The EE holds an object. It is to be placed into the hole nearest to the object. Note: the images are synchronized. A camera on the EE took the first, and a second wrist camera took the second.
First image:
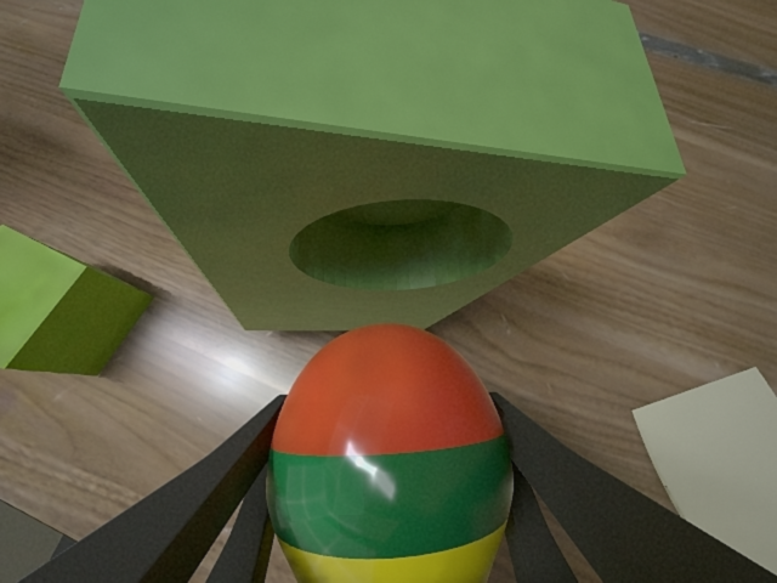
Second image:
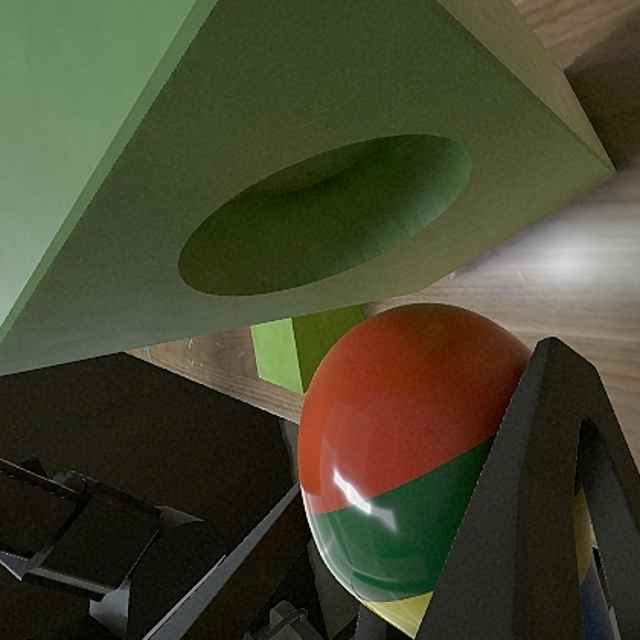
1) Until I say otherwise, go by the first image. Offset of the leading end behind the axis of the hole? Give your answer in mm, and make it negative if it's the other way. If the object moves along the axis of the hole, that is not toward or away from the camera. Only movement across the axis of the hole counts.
3.7
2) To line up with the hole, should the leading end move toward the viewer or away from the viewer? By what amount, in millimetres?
3.7 mm toward
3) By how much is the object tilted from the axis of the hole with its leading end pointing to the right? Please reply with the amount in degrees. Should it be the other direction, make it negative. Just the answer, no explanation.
0
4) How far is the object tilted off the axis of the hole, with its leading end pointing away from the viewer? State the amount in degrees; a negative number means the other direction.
-1
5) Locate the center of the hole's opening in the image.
(400, 258)
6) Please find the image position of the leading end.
(383, 325)
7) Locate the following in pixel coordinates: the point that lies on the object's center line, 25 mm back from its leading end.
(387, 417)
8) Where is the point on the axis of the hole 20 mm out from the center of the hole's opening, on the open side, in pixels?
(404, 325)
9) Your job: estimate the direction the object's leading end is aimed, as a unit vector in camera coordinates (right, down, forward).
[-0.05, -0.96, 0.28]
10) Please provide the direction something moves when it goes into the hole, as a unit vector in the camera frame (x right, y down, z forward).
[-0.05, -0.96, 0.29]
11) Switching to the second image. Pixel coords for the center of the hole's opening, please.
(339, 230)
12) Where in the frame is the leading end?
(375, 316)
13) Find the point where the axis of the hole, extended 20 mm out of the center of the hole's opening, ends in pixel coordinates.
(378, 314)
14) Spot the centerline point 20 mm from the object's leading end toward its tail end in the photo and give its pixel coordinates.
(414, 396)
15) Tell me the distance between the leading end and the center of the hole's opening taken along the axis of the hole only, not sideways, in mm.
19.0
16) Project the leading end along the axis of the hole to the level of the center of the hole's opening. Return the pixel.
(341, 241)
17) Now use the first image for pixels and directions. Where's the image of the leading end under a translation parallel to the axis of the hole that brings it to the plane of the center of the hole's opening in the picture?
(380, 263)
